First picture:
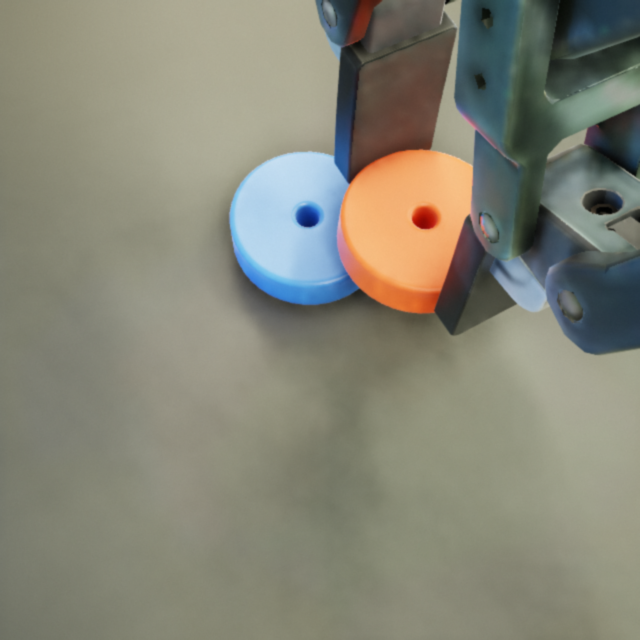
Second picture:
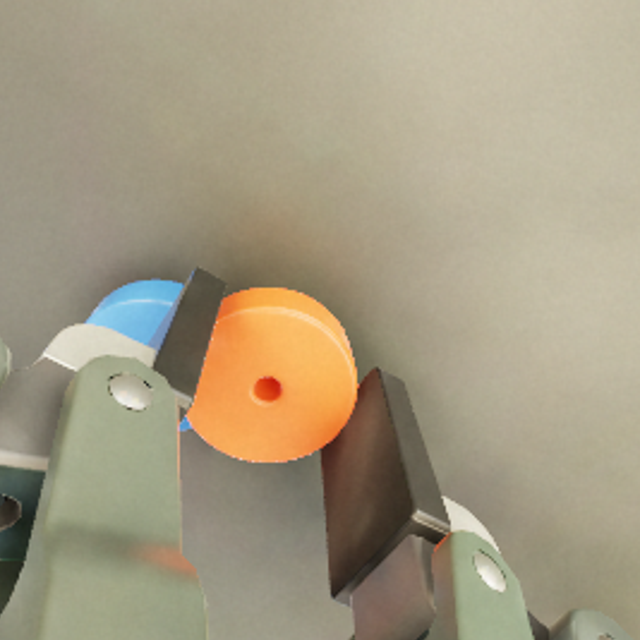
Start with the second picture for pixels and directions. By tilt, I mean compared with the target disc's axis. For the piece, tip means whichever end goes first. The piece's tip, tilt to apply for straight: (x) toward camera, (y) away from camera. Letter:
x
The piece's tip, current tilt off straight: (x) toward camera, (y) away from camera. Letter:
y
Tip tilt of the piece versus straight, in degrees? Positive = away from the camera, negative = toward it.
+3°
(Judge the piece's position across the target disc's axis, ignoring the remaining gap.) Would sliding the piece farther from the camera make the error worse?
No
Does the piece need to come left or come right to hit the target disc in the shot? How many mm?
Left, 23 mm
